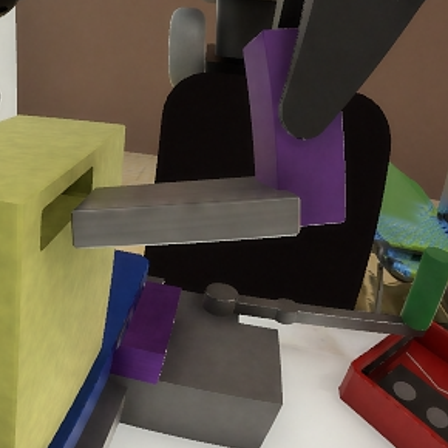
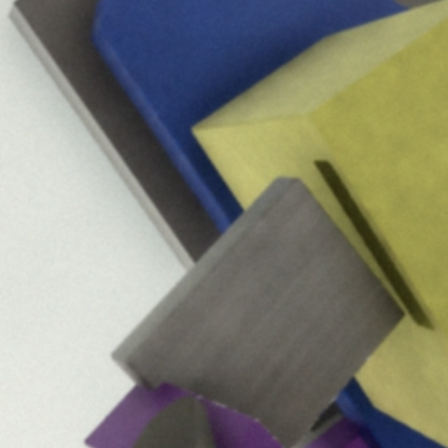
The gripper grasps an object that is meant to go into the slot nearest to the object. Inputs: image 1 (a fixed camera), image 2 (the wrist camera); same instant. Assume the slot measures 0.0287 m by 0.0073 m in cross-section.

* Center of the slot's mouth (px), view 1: [70, 203]
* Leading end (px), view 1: [84, 213]
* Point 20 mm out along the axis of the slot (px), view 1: [180, 221]
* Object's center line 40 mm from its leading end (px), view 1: [308, 198]
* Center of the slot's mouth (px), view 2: [374, 246]
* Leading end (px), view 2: [345, 245]
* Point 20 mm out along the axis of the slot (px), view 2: [260, 329]
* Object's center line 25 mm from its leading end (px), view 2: [227, 377]
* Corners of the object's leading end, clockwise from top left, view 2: [277, 173], [299, 174], [409, 314], [385, 309]
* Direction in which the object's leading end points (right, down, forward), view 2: [0.63, -0.72, 0.29]
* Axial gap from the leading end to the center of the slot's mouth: 3.4 mm
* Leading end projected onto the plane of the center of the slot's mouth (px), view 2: [364, 231]
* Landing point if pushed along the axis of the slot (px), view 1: [66, 210]
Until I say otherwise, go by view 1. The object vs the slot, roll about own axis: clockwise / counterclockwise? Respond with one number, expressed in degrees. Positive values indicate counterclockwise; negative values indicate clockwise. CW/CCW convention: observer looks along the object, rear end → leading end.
-9.7
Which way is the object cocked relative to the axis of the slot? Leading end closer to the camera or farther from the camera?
Closer
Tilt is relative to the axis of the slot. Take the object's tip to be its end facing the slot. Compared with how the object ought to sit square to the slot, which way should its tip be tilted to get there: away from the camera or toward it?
Away from the camera
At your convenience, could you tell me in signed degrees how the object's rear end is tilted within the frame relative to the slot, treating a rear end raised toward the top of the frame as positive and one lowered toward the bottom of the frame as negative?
+12.6°
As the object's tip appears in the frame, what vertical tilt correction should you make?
Tip tilted up
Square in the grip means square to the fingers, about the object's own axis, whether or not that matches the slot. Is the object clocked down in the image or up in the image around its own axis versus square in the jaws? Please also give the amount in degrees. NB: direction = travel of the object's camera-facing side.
Down, 0.6°
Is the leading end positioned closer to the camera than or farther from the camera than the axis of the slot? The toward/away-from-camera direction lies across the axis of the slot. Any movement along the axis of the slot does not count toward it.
Closer
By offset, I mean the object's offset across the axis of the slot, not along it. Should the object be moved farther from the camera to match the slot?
Yes
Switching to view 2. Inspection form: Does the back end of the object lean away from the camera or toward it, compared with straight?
The back end leans 7.1° toward the camera.
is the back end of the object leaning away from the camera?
no
